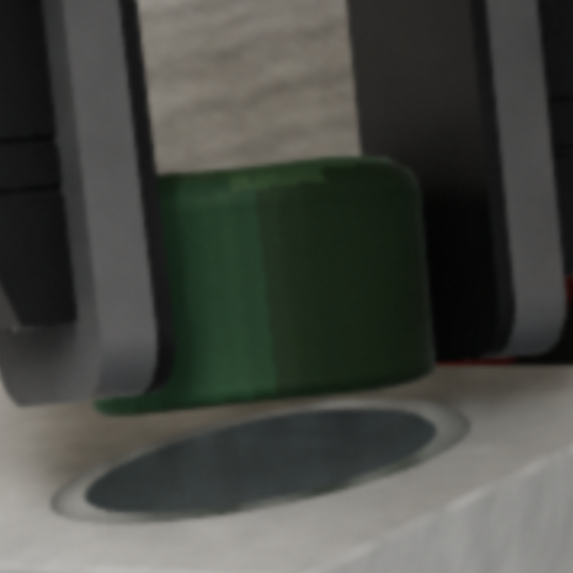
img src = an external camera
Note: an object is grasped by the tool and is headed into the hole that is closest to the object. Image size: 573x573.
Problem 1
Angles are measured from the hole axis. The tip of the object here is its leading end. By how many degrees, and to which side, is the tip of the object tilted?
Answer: 5° to the left

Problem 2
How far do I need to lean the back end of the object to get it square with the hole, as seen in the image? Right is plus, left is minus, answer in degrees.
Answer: -5°

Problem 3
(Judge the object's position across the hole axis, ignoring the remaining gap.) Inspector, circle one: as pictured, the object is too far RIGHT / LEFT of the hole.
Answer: Right

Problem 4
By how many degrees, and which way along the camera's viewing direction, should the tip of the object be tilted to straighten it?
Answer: 11° away from the camera

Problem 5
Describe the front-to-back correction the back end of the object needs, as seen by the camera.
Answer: Leaning toward the camera
